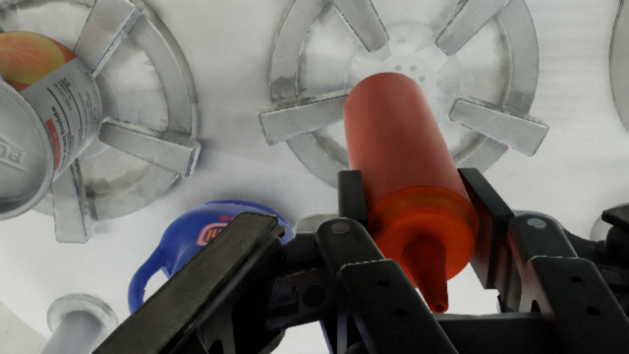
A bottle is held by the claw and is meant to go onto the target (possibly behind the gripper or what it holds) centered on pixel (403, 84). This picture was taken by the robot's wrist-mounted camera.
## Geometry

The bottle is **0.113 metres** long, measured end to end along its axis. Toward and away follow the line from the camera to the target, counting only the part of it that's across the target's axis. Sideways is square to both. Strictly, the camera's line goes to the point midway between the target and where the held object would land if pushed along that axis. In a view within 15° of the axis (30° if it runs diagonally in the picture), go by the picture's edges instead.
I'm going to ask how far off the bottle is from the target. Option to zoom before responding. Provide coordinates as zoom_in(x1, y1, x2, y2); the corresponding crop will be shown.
zoom_in(220, 34, 540, 354)
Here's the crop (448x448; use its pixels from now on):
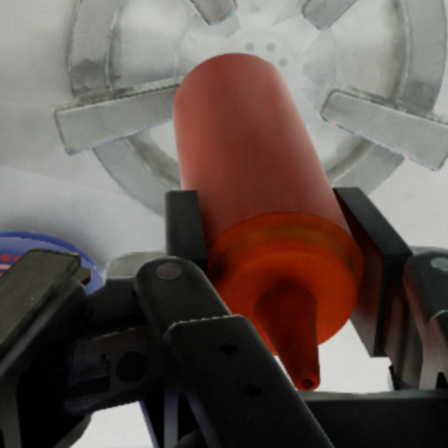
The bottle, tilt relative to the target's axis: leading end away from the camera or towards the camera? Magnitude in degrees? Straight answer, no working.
Towards, 7.7°
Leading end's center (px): (231, 107)
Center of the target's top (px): (257, 70)
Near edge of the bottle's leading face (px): (206, 57)
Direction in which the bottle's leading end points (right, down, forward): [0.00, -0.53, 0.85]
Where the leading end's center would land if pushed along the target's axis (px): (220, 77)
